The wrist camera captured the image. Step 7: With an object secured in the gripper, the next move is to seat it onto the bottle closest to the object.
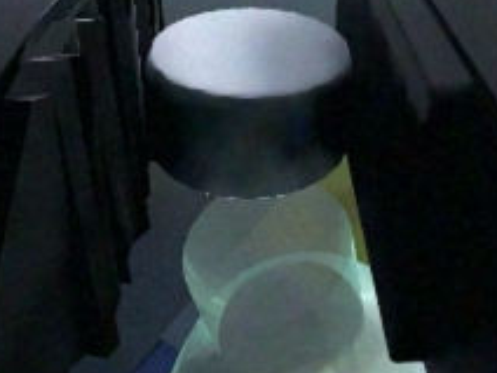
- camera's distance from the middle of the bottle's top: 8.1 cm
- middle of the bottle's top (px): (266, 243)
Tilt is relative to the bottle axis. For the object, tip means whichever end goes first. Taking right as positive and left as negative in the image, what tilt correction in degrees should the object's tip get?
13.0°
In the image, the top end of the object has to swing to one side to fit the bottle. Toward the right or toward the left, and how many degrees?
Toward the left, 13.0°
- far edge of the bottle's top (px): (249, 180)
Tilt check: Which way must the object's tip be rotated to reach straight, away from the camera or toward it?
The tip must be rotated 8.7° away from the camera.
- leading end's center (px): (250, 142)
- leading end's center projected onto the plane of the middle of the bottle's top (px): (263, 189)
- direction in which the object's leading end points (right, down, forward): [-0.02, 0.89, 0.45]
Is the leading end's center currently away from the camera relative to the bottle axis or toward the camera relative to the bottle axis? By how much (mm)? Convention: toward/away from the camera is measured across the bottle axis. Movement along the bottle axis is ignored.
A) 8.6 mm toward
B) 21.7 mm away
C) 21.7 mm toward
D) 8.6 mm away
D
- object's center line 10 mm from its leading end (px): (250, 73)
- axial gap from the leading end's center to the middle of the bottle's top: 9.6 mm
